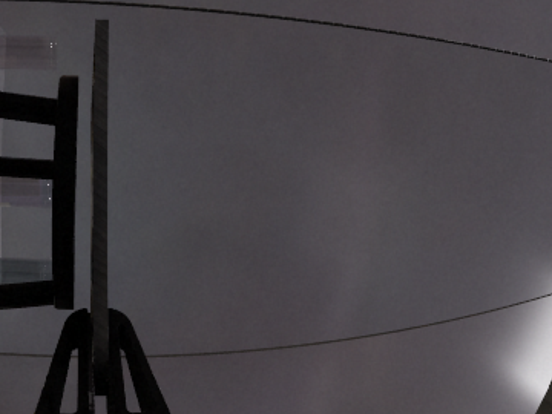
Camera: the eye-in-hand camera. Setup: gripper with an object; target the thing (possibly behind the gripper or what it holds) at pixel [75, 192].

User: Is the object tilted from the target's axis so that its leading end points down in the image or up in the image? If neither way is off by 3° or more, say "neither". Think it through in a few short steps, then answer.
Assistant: Leading end at [91, 211]
10 mm back along its center line: [113, 211]
If it were straight, that would be at [113, 211]
The difference has a component of 0.3 px up in the image
At about 2.25 px/mm, that's 0.3 / 2.25 = 0.1 mm
Its tail end leans asin(0.1 / 10) = 1° that way, so its leading end points down in the image
Answer: neither
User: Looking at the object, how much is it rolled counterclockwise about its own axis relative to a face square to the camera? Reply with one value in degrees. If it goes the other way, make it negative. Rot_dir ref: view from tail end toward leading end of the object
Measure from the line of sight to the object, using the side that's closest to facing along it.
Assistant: -2
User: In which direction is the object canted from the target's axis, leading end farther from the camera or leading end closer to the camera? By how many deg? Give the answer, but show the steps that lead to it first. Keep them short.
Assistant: If it were straight, the object would be seen about 92° from end-on
It's seen about 91° from end-on
Its tail end leans 92 - 91 = 1° closer to the camera, so its leading end points farther from the camera
Answer: Farther, 1°
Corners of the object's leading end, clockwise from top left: [95, 19], [94, 396], [90, 323], [91, 106]
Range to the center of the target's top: 19.9 cm
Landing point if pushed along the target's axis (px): [75, 210]
